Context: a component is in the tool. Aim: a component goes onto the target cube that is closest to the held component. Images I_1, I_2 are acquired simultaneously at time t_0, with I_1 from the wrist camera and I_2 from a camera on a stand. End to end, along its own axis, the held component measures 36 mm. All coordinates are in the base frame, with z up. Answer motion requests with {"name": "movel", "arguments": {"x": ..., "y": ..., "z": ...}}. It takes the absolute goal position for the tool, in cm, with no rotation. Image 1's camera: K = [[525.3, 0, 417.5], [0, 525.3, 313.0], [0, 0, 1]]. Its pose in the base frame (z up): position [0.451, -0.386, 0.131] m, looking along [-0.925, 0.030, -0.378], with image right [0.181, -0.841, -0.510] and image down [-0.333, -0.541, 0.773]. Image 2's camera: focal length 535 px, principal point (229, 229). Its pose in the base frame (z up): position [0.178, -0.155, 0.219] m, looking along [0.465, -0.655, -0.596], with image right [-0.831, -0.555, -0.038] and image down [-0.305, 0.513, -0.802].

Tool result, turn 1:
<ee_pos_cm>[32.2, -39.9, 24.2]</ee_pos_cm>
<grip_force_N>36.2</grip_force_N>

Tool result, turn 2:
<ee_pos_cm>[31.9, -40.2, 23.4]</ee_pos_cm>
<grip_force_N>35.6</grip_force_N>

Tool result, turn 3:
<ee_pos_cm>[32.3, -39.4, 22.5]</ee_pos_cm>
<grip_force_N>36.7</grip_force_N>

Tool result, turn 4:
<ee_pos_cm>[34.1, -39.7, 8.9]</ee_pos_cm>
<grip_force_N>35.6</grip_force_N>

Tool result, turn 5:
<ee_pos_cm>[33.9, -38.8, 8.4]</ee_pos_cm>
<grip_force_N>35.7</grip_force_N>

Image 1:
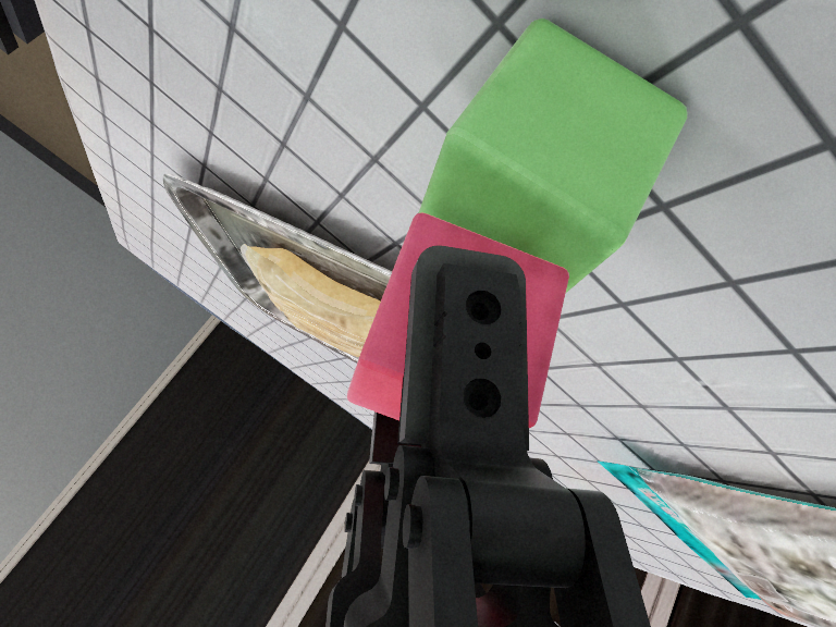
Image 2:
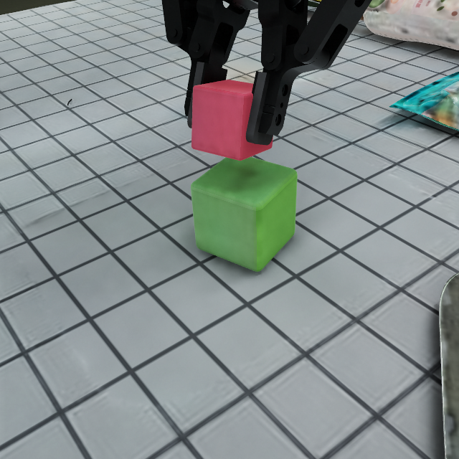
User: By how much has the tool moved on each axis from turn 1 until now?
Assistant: [1.7, 1.1, -15.8]
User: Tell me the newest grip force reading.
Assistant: 35.7 N
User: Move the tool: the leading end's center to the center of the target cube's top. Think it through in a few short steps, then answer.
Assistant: Now at [33.9, -38.8, 8.4]
Move by [-0.7, -0.1, -1.7]
x: 33.9 - 0.7 = 33.2
y: -38.8 - 0.1 = -38.9
z: 8.4 - 1.7 = 6.7
Answer: {"name": "movel", "arguments": {"x": 33.2, "y": -38.9, "z": 6.7}}
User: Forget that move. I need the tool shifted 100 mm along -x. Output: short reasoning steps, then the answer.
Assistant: Now at [33.9, -38.8, 8.4]
Move by [-10.0, 0.0, 0.0]
x: 33.9 - 10.0 = 23.9
y: -38.8 + 0.0 = -38.8
z: 8.4 + 0.0 = 8.4
Answer: {"name": "movel", "arguments": {"x": 23.9, "y": -38.8, "z": 8.4}}
